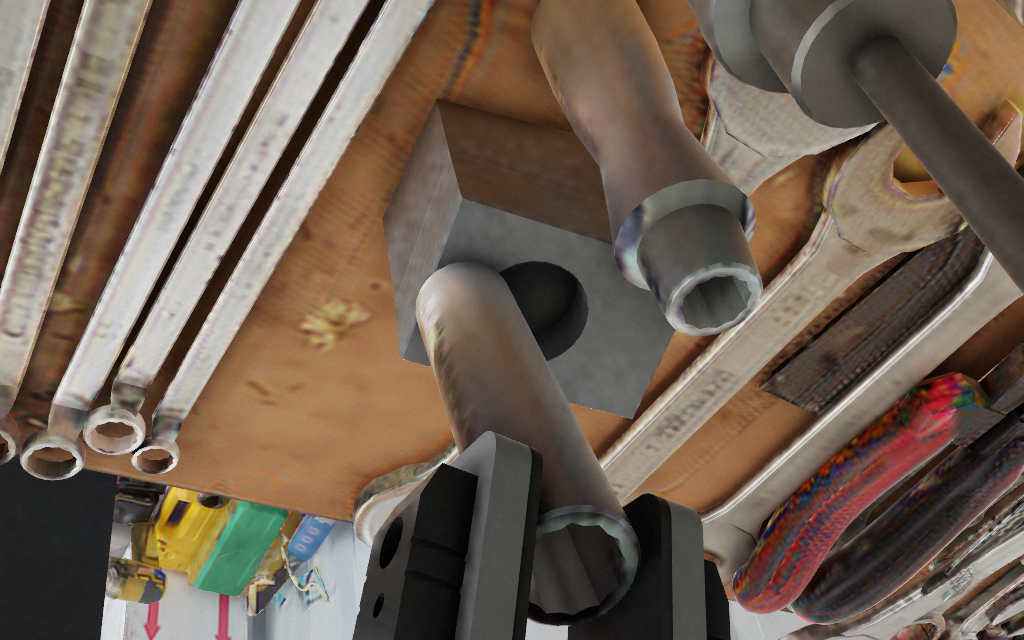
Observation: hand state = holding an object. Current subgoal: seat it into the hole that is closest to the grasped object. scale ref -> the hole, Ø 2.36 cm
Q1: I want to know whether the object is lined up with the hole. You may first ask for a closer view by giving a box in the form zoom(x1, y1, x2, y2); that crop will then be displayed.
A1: zoom(210, 120, 670, 580)
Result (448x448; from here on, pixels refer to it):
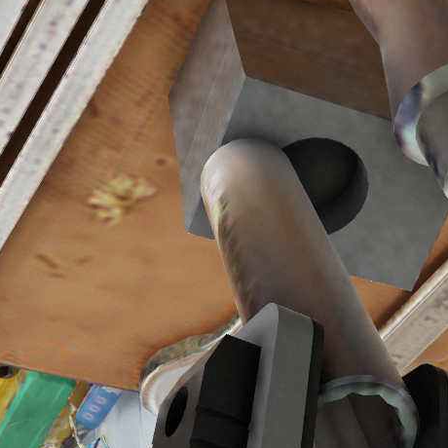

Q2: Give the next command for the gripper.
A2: Tilt the object's rear end 4.3° left and 3.2° away from the camera, pivoting on its leading end. Move the object 13 mm right and 6 mm away from the camera. Then guide it straight in.
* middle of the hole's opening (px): (313,188)
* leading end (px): (247,182)
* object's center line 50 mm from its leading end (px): (295,298)
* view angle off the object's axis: 23.9°
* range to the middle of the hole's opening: 21.3 cm
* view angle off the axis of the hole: 28.4°
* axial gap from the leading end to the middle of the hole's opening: 2 mm
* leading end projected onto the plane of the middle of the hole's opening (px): (247,179)
